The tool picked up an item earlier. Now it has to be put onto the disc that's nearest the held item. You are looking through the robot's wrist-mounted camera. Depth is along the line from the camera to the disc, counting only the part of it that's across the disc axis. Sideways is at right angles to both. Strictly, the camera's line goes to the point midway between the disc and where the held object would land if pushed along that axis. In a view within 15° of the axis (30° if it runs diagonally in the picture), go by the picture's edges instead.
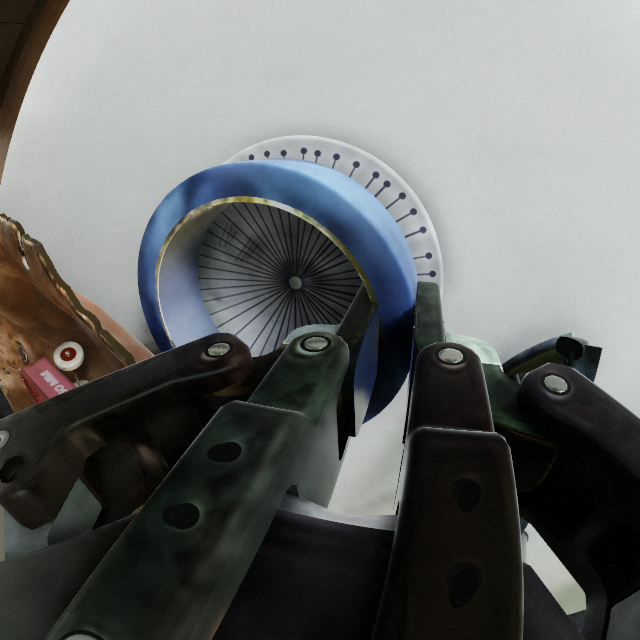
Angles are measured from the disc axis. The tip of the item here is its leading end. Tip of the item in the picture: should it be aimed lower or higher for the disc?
lower
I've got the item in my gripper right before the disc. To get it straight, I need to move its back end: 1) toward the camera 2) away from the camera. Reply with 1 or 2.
1
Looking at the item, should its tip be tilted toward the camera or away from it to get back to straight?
away
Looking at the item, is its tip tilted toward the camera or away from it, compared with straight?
toward
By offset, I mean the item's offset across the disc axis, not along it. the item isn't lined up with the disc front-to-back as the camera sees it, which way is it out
back, away from the camera
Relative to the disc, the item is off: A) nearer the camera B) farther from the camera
B
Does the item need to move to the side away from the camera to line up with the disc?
No
